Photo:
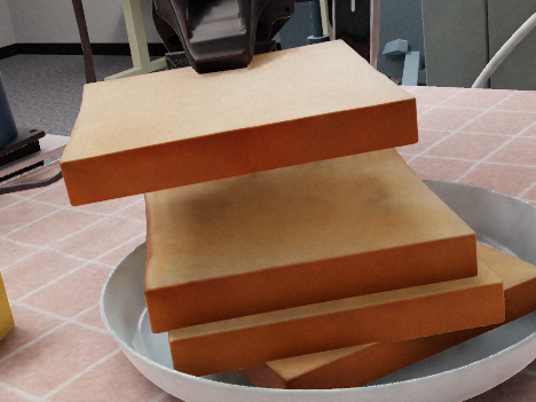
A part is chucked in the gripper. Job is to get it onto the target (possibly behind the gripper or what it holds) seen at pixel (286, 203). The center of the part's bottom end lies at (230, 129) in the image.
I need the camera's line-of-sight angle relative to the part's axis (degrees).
74.1°

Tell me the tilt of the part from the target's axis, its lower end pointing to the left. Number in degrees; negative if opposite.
-0.8

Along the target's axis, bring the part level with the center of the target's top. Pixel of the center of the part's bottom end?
(242, 205)

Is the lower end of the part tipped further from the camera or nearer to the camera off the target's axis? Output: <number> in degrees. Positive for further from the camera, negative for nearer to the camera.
0.4

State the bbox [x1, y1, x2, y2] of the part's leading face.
[70, 72, 421, 207]

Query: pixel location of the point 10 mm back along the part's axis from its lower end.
(226, 103)

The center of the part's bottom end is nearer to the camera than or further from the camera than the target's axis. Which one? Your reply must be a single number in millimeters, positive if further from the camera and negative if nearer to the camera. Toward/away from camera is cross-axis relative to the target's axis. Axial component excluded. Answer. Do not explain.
5

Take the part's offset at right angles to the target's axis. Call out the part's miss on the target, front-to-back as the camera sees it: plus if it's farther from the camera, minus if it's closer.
+5 mm

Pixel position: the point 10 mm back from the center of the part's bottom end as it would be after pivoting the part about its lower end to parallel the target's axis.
(227, 103)

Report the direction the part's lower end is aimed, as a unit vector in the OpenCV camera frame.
[0.16, 0.92, 0.36]

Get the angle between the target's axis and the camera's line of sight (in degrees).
69.2°

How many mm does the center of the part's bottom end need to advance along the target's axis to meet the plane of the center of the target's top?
31 mm
